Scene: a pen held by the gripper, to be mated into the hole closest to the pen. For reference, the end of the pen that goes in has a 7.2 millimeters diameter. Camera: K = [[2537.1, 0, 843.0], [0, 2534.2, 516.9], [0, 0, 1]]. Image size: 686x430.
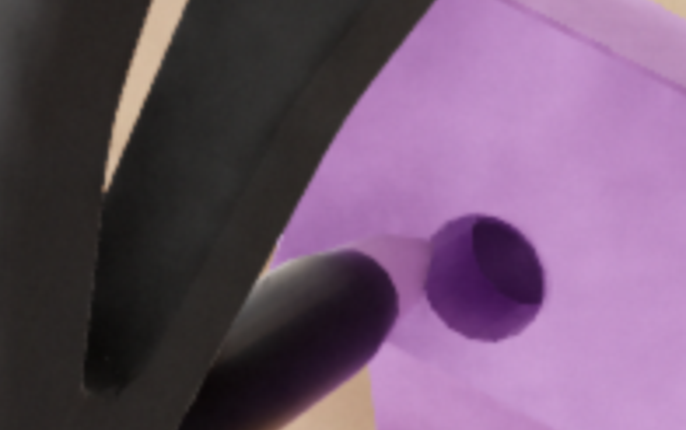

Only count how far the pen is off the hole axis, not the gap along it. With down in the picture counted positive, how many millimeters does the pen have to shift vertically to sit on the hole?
3.0 mm
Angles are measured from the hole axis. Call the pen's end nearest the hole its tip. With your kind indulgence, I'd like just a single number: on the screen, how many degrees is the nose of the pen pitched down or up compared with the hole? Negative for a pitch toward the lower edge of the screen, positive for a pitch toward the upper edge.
+3°
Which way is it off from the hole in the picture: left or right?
Left
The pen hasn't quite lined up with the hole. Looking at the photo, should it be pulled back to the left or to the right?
It should be pulled back to the right.
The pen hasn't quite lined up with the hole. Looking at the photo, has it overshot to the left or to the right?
It has overshot to the left.
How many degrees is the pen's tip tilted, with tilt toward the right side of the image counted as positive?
3°
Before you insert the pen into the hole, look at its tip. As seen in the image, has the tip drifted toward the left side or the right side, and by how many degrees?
The right side, 3 degrees
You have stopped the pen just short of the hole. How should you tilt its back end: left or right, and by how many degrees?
Right, 3°
